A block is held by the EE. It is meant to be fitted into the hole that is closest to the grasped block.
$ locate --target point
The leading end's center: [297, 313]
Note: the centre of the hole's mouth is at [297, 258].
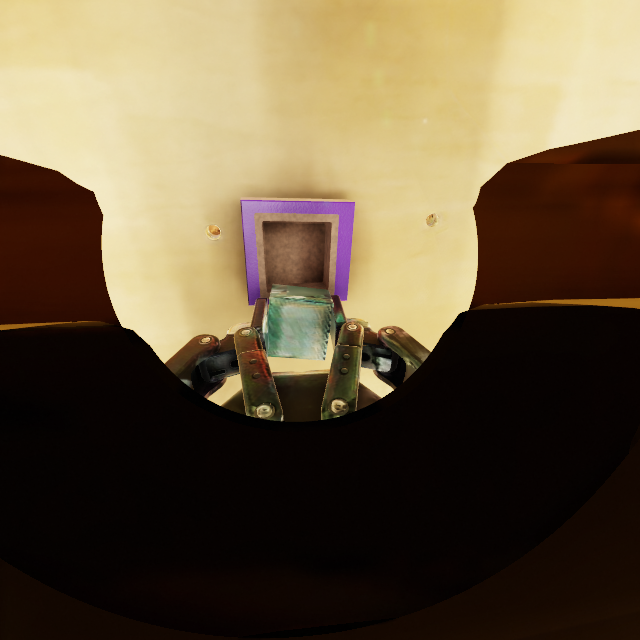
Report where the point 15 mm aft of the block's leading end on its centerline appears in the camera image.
[298, 322]
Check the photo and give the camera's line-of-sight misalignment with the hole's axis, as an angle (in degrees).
17
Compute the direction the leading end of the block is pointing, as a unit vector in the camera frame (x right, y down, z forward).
[-0.08, -0.42, 0.90]
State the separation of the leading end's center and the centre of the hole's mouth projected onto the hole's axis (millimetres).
6.6
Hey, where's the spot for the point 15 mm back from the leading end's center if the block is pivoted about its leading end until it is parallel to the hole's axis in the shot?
[301, 323]
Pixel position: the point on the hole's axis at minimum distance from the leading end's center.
[299, 260]
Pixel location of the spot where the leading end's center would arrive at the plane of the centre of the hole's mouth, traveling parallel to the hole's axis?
[296, 309]
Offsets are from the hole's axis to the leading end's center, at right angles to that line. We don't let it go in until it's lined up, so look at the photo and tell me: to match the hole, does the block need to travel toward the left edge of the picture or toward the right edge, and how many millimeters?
Toward the right edge, 14.2 mm
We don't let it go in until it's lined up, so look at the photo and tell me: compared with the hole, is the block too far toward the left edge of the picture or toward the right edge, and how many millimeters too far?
Toward the left edge, 14.2 mm
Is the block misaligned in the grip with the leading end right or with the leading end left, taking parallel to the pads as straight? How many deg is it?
0°
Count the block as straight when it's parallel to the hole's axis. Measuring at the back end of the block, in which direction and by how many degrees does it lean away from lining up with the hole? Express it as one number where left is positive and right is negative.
+7°
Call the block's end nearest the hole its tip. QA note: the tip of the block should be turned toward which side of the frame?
Left
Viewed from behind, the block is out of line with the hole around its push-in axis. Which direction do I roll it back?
Counterclockwise
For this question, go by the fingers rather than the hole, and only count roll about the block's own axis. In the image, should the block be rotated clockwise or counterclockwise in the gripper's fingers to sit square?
counterclockwise
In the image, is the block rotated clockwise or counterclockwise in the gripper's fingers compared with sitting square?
clockwise
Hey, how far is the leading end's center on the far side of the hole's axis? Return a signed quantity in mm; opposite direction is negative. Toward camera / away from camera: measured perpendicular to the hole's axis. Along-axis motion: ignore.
34.2
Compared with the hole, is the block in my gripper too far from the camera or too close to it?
It's too far from the camera.
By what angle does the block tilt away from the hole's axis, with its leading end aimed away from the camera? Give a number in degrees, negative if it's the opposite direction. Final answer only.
4
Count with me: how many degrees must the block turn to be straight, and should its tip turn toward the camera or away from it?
4 degrees, toward the camera.
